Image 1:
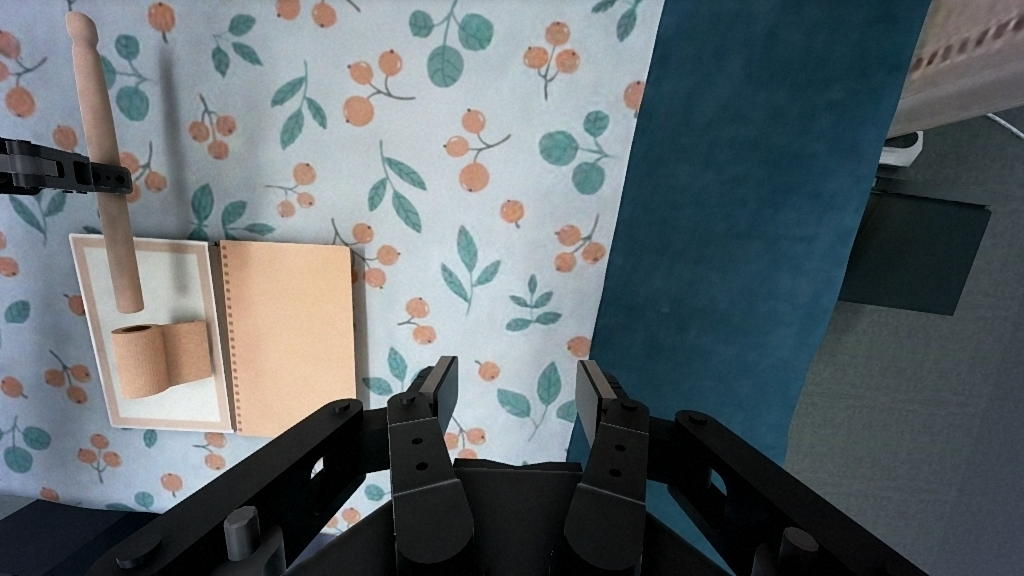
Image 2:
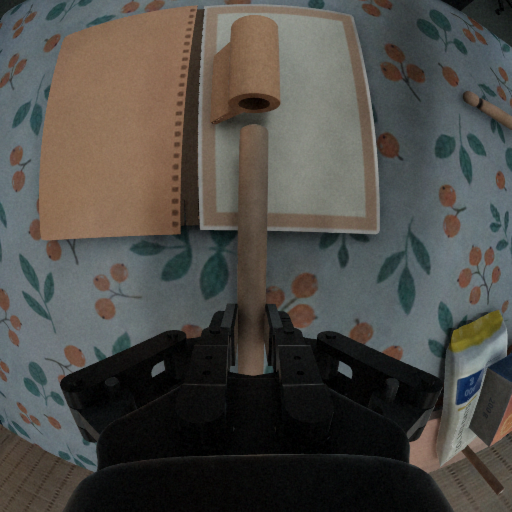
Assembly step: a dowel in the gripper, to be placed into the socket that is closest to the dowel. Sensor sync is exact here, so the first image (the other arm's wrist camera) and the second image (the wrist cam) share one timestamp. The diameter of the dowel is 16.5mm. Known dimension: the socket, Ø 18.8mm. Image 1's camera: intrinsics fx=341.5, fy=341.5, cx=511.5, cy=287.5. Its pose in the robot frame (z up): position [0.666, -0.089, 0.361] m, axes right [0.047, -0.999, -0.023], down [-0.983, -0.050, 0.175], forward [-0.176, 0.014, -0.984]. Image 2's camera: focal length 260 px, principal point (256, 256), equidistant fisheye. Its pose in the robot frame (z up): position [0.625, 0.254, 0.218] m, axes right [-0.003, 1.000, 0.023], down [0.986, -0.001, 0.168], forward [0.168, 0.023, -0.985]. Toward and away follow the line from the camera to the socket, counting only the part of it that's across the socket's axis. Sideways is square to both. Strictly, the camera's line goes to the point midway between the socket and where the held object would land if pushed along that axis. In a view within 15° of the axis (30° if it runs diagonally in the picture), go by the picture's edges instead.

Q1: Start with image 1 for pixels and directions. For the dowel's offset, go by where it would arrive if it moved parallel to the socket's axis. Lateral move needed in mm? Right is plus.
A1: 1.7 mm

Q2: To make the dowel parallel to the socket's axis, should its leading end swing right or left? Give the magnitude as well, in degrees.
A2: 1 deg left

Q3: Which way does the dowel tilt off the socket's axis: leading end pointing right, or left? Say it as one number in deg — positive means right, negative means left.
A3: 1

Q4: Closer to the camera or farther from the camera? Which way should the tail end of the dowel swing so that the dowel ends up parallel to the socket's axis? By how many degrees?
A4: 2 deg farther

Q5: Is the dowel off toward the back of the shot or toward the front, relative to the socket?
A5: Toward the front

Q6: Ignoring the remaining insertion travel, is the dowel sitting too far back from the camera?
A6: No.
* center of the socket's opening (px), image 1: (136, 328)
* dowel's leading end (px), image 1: (131, 313)
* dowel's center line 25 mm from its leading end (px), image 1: (127, 285)
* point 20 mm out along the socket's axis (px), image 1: (133, 307)
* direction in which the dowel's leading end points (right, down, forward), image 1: [-0.06, 0.98, 0.20]
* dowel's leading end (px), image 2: (254, 126)
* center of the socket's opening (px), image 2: (254, 103)
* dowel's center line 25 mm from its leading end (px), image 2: (253, 166)
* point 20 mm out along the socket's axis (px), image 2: (253, 134)
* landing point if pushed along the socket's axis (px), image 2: (254, 102)
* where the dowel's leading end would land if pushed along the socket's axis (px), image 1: (134, 329)
